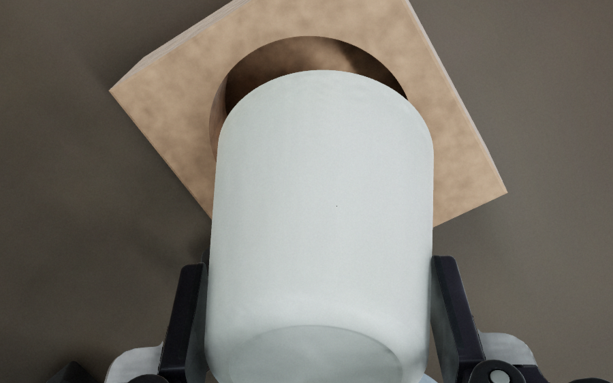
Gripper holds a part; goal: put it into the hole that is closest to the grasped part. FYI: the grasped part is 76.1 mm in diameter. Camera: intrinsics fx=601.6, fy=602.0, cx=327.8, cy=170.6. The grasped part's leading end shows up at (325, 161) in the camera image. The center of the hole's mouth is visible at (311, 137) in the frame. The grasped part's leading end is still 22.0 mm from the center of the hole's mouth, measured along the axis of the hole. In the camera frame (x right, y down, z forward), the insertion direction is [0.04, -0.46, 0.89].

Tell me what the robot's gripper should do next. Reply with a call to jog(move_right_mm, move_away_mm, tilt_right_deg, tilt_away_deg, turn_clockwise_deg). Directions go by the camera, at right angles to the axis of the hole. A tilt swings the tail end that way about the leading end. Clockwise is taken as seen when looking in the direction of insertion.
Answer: jog(-6.3, 1.6, -2, -14, 0)
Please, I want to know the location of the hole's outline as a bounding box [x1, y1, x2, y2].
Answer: [209, 35, 414, 224]
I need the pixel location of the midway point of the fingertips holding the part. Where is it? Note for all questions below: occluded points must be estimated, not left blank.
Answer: (319, 270)
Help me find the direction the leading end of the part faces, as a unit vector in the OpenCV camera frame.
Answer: [0.03, -0.66, 0.75]
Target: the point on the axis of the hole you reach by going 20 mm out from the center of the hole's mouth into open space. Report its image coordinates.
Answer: (307, 160)
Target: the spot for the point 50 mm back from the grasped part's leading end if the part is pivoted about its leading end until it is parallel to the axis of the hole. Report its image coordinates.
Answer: (318, 240)
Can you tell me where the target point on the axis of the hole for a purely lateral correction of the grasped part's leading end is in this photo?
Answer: (307, 163)
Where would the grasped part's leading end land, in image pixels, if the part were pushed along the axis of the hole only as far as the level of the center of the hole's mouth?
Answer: (327, 135)
